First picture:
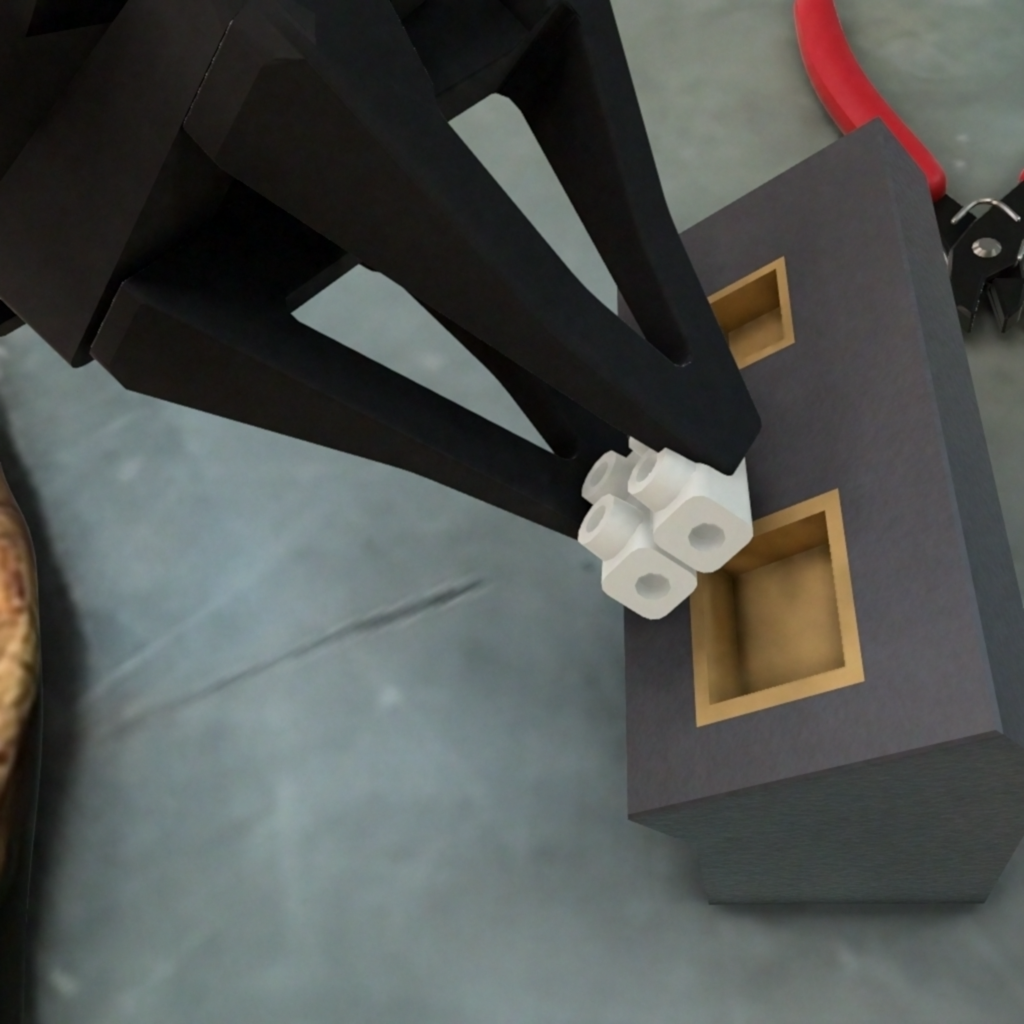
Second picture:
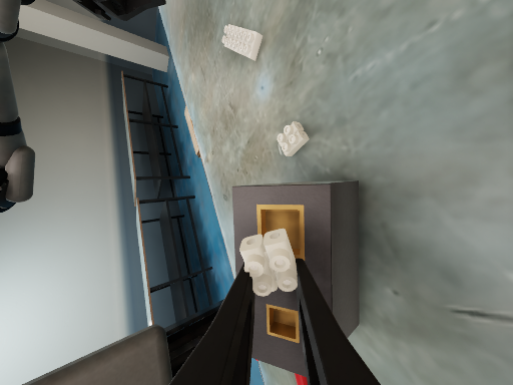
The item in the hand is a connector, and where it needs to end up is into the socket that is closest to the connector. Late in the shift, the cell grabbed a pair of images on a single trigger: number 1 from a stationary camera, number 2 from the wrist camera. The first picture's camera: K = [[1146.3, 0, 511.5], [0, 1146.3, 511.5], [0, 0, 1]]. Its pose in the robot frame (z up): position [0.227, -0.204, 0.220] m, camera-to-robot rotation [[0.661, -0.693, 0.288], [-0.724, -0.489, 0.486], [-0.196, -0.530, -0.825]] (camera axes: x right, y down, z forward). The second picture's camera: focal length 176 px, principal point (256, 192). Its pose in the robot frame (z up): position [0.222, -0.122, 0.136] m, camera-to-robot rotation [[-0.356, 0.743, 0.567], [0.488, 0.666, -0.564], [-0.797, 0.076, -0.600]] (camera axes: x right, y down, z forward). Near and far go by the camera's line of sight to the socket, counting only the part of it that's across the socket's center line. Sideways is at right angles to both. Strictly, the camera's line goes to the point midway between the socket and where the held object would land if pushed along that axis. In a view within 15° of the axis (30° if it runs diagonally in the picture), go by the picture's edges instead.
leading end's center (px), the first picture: (703, 524)
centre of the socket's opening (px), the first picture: (767, 607)
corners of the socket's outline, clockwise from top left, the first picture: (700, 557), (825, 509), (845, 666), (709, 705)
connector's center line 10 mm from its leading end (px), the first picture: (647, 488)
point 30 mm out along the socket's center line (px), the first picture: (640, 526)
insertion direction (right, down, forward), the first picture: [0.68, 0.40, 0.61]
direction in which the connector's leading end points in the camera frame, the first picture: [0.81, 0.51, 0.29]
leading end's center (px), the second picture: (271, 253)
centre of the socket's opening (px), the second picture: (279, 231)
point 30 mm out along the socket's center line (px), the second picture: (262, 251)
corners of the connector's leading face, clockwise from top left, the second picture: (243, 238), (284, 227), (298, 268), (259, 276)
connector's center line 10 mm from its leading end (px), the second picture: (270, 268)
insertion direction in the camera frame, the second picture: [0.36, -0.07, 0.93]
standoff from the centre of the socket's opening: 16 mm
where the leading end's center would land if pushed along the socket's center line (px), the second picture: (279, 242)
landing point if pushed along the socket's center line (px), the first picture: (766, 567)
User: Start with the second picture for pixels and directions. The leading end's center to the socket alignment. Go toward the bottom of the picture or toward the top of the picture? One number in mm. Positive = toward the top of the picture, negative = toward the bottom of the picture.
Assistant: 6
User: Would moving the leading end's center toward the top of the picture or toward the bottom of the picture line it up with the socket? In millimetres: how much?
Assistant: 6 mm up
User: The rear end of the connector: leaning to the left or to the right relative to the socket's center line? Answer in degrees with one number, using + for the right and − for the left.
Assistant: 15.1
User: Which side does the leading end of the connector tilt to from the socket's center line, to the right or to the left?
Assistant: left
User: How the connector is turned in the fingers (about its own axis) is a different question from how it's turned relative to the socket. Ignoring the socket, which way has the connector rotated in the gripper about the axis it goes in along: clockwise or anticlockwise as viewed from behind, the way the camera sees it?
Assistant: anticlockwise
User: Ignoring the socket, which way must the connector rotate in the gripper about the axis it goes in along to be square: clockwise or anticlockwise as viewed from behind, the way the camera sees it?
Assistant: clockwise
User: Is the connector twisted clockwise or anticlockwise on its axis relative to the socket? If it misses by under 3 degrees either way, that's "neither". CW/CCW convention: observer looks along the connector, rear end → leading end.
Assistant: anticlockwise
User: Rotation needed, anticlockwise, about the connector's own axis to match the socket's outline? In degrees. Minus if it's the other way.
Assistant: -13.6
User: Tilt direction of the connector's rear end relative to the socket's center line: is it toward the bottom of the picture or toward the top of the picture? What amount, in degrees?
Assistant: 14.1 degrees down
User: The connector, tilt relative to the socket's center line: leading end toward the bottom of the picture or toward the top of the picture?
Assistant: up
